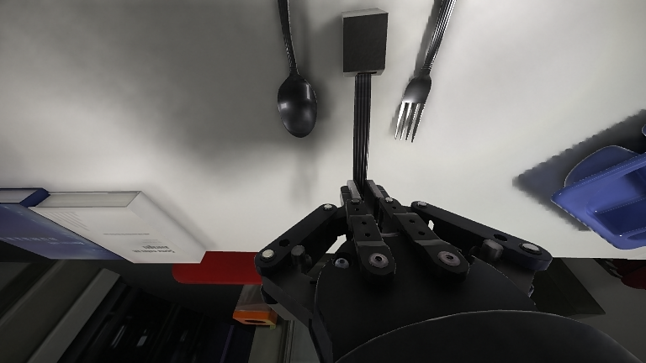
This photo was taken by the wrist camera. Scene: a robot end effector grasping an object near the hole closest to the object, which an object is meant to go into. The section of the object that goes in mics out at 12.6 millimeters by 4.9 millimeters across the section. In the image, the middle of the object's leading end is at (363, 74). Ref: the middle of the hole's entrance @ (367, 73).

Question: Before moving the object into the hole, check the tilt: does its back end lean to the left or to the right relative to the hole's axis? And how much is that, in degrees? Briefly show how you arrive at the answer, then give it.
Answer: Leading end at (363, 74)
50 mm back along its center line: (360, 142)
If it were straight, that would be at (361, 142)
The difference has a component of 0.2 px to the left
At about 1.23 px/mm, that's 0.2 / 1.23 = 0.2 mm
Its back end leans asin(0.2 / 50) = 0° that way
So: 0°
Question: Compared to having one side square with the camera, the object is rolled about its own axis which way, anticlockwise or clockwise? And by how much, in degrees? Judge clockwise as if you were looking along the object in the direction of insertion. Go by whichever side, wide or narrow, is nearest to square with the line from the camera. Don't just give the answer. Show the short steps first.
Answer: Across its leading end, its midline runs from (355, 75) to (371, 74)
Square to the camera, that would run from (355, 75) to (371, 74)
So it's rolled about 0°
So: 0°
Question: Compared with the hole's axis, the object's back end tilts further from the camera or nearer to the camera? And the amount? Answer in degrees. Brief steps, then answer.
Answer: If it were straight, the object would be seen about 78° from end-on
It's seen about 78° from end-on
Its back end leans 78 - 78 = 0°
So: 0°
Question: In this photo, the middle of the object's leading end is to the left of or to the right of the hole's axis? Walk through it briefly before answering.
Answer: Leading end at (363, 74), hole at (367, 73)
Gap along the axis ≈ 1.3 mm
Pushed straight in, it lands at (363, 72)
Its miss has a component of 3.8 px to the left
Scale that way ≈ 1.37 px/mm
Offset = 3.8 / 1.37 = 2.8 mm
So: Left
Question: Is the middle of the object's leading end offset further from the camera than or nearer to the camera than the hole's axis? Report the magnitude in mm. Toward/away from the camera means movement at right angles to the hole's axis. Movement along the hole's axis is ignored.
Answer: Unclear from this view: probably between 14.0 mm nearer and 1.0 mm nearer. A closer look or another angle would help.
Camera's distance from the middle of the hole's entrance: 16.8 cm
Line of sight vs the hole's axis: 78°
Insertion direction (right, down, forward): [-0.03, -0.96, -0.29]
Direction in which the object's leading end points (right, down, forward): [-0.02, -0.96, -0.29]
